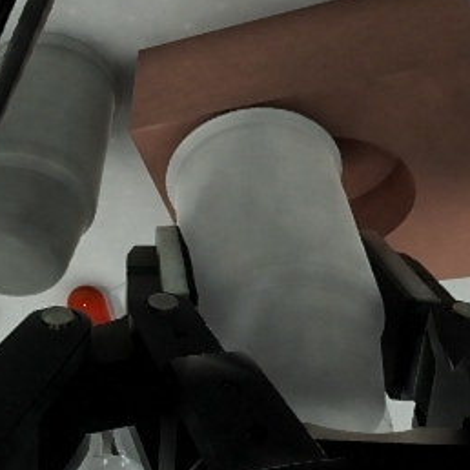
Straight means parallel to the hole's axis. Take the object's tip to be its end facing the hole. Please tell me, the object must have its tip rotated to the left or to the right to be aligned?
To the right.

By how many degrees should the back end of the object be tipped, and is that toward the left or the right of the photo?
6°, toward the left.

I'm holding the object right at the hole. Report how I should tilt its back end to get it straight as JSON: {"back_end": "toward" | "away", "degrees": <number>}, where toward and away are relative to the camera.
{"back_end": "away", "degrees": 6}

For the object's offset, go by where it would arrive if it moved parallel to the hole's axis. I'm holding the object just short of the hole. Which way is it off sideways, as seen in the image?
Left.

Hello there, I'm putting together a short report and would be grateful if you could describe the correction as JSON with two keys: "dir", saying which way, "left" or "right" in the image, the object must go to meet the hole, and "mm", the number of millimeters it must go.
{"dir": "right", "mm": 16.9}

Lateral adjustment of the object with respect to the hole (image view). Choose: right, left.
Right

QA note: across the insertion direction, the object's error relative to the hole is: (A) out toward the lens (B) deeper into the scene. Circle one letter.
A

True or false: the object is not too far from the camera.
True
